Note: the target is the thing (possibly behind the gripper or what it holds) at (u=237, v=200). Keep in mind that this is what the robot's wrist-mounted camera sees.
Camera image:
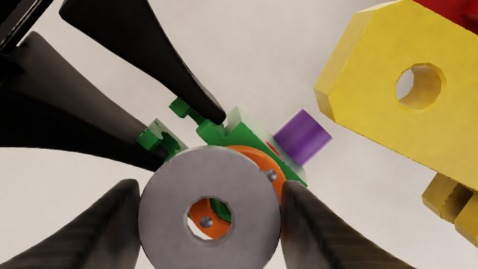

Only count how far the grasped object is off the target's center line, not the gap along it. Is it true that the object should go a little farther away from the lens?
Yes

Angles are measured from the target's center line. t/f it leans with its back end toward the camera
true

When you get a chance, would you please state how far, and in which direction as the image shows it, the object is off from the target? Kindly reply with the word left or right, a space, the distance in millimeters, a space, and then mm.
left 10.4 mm

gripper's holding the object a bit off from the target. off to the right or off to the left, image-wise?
to the left
